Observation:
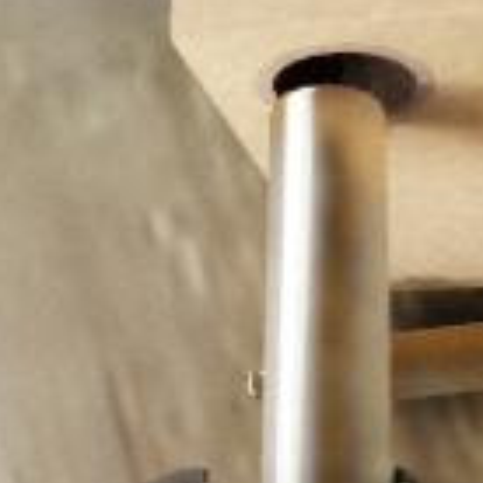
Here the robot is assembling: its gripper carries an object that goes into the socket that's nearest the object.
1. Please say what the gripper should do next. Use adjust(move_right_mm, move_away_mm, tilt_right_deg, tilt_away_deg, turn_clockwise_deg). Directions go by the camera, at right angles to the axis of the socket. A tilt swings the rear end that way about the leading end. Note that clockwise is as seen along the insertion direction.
adjust(1.9, -2.4, 1, 4, 0)
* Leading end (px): (327, 110)
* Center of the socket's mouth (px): (345, 85)
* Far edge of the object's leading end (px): (328, 137)
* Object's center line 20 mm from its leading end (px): (327, 290)
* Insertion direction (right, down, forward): [0.02, -0.99, 0.14]
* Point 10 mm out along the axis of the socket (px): (347, 175)
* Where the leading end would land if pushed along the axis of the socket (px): (327, 95)
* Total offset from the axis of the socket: 3 mm
